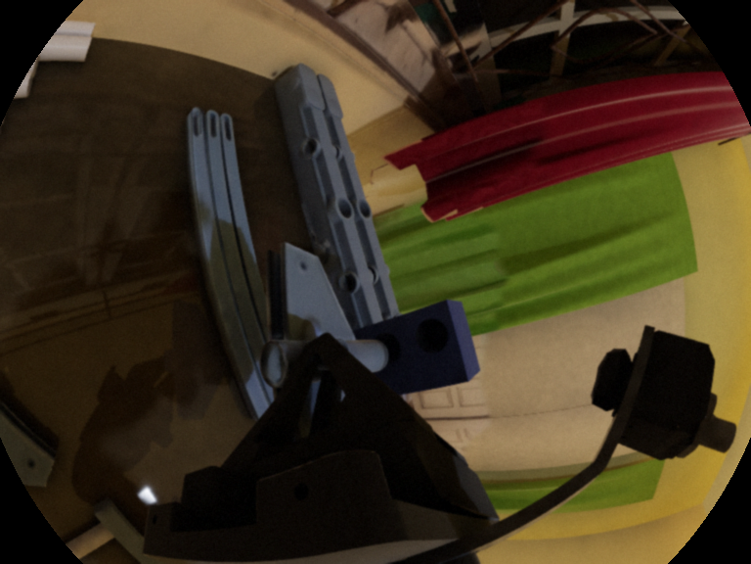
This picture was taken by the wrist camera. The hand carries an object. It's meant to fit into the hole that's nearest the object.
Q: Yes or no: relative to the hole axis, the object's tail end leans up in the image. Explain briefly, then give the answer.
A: Leading end at (374, 355)
50 mm back along its center line: (327, 360)
If it were straight, that would be at (327, 365)
The difference has a component of 4.6 px up in the image
At about 1.75 px/mm, that's 4.6 / 1.75 = 2.6 mm
Its tail end leans asin(2.6 / 50) = 3° that way, so its leading end points down in the image
=> yes
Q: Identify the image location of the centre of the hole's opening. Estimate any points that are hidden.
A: (385, 348)
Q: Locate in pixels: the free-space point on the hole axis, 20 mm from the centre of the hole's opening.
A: (371, 351)
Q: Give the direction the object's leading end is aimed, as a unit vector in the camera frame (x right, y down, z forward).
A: [0.54, 0.15, 0.83]
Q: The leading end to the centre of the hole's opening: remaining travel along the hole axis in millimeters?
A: 16.1 mm
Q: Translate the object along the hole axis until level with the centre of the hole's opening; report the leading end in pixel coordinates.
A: (386, 353)
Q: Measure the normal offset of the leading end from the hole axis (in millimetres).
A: 3.6
